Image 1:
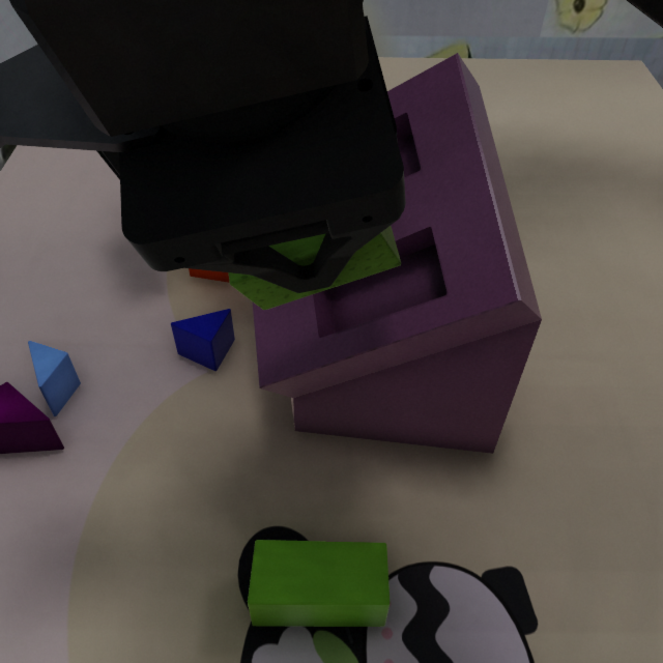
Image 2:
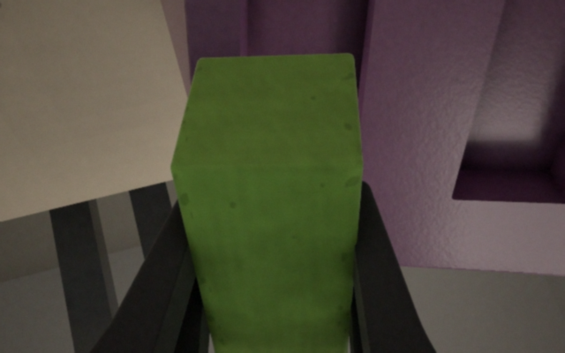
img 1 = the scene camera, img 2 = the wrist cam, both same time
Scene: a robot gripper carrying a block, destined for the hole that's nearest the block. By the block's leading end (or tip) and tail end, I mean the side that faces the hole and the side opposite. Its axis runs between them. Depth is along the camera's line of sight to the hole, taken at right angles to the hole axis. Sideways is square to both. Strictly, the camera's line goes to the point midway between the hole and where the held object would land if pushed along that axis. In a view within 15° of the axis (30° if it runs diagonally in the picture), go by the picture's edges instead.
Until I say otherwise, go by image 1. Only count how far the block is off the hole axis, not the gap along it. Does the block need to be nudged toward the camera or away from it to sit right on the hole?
Away from it
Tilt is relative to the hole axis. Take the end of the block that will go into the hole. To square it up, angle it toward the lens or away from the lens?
Toward the lens
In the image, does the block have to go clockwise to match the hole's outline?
Yes.
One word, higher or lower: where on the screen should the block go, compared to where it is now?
higher
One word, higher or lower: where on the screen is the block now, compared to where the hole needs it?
lower
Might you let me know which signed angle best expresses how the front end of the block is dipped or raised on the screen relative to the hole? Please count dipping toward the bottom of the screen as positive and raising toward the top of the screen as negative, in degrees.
+9°
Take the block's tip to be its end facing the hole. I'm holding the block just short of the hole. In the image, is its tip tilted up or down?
Down
